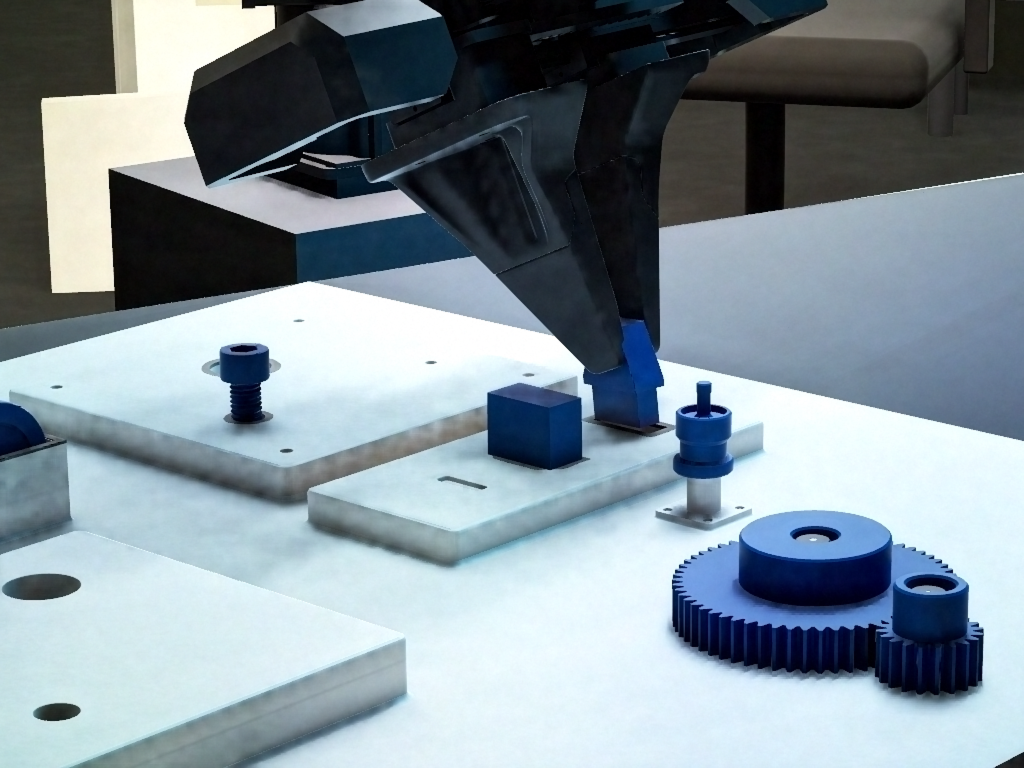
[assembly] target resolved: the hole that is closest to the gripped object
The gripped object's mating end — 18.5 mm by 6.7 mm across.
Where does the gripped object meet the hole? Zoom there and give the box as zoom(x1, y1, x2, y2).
zoom(530, 340, 690, 500)
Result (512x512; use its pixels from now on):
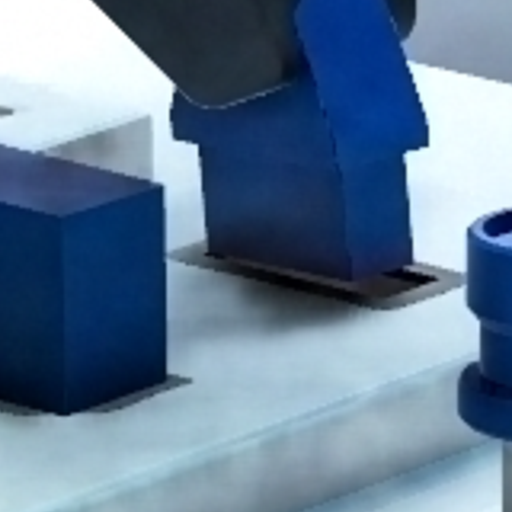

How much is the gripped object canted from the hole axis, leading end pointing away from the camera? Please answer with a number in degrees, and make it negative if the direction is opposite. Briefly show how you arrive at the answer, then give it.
If it were straight, the gripped object would be seen about 73° from end-on
It's seen about 76° from end-on
Its tail end leans 76 - 73 = 3° further from the camera, so its leading end points nearer to the camera
Final answer: -3

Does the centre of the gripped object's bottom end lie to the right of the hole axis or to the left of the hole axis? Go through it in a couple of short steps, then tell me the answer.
Leading end at x=310, y=258, hole at x=321, y=266
Gap along the axis ≈ 1.4 mm
Pushed straight in, it lands at x=310, y=275
Its miss has a component of 10.7 px to the left
Scale that way ≈ 12.46 px/mm
Offset = 10.7 / 12.46 = 0.9 mm
Final answer: left

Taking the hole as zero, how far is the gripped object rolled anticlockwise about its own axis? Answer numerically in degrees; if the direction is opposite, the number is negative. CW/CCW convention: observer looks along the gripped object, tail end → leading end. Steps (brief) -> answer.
Across its leading end, its midline runs from x=278, y=267 to x=342, y=249
Matched to the hole, that would run from x=283, y=268 to x=337, y=248
So it's rolled about 11° clockwise
Final answer: -11

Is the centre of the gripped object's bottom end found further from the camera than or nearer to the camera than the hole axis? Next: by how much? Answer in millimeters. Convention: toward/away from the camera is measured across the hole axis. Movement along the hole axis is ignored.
nearer, 2.4 mm

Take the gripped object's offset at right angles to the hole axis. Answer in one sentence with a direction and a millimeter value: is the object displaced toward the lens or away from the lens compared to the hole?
It is displaced 2.4 mm toward the lens.

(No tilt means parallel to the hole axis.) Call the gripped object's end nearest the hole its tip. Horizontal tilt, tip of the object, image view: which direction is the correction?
Left

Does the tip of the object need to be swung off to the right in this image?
No.

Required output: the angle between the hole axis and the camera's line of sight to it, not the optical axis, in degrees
73°

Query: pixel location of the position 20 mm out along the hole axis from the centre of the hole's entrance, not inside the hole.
x=320, y=26

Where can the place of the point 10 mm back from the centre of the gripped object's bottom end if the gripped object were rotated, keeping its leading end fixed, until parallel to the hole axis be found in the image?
x=310, y=138
